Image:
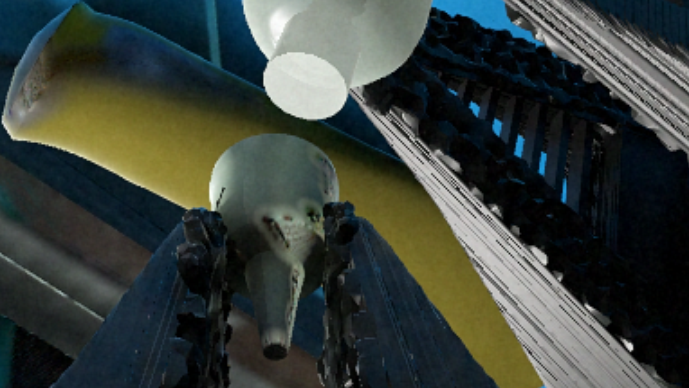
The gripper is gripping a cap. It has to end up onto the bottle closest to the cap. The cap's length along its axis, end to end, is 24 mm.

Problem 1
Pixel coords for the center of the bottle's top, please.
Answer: (304, 86)
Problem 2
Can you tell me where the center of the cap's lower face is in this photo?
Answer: (274, 185)
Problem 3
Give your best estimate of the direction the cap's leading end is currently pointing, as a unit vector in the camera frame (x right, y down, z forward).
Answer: [0.00, -0.48, 0.88]
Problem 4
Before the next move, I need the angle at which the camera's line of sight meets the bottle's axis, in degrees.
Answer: 43°
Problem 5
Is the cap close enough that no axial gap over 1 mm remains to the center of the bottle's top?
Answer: No
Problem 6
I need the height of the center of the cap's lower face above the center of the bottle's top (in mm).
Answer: 14.1 mm
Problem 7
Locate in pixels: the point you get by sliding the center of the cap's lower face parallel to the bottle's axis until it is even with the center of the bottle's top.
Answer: (304, 105)
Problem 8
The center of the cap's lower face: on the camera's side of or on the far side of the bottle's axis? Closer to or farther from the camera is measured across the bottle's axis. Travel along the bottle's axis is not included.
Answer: Far side
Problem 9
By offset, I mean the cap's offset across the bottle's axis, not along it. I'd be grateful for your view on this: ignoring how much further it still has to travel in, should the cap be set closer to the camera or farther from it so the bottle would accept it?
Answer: closer
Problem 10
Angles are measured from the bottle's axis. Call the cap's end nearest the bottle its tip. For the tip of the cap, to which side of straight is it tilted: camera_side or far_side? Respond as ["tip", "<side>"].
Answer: ["tip", "far_side"]
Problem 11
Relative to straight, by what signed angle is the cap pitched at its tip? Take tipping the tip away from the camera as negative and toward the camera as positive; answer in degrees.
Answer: -11°
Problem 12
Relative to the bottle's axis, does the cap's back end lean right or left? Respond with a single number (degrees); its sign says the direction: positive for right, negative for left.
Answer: 13
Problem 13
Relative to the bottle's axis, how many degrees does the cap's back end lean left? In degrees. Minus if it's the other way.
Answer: -13
